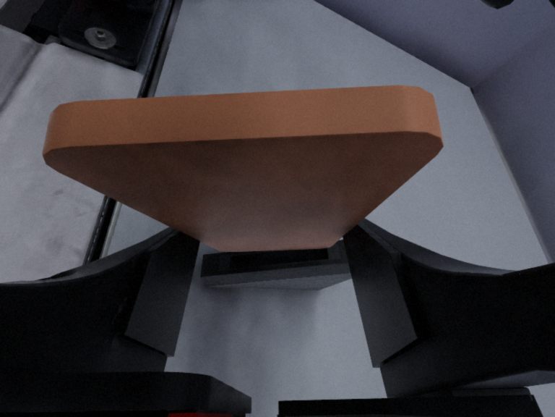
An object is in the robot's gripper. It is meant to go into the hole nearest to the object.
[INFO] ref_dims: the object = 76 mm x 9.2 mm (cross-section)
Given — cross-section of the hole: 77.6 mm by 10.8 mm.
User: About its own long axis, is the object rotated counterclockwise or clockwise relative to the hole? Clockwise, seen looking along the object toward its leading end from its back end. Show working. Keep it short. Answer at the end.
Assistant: Across its leading end, its midline runs from (228, 245) to (321, 242)
Matched to the hole, that would run from (228, 247) to (321, 240)
So it's rolled about 2° clockwise
So: Clockwise

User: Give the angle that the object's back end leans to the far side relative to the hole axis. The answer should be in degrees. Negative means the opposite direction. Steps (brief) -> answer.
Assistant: Leading end at (275, 244)
50 mm back along its center line: (271, 231)
If it were straight, that would be at (259, 203)
The difference has a component of 26.7 px to the near side
At about 1.49 px/mm, that's 26.7 / 1.49 = 17.9 mm
Its back end leans asin(17.9 / 50) = 21° that way, so its leading end points to the far side
So: -21

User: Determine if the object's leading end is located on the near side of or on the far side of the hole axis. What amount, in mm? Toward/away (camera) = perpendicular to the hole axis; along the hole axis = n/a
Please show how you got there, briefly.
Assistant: Leading end at (275, 244), hole at (277, 257)
Gap along the axis ≈ 24.9 mm
Pushed straight in, it lands at (280, 258)
Its miss has a component of 2.3 px to the near side
Scale that way ≈ 1.17 px/mm
Offset = 2.3 / 1.17 = 2.0 mm
So: Near side, 2.0 mm

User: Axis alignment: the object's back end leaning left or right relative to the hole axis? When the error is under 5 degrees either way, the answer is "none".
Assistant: none

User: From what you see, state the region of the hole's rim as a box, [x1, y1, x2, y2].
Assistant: [229, 246, 328, 268]

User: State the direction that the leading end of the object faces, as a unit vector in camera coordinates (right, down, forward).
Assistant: [0.03, 0.26, 0.97]

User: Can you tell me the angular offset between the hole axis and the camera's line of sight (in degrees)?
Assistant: 26 degrees

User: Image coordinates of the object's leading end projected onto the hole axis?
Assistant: (272, 242)
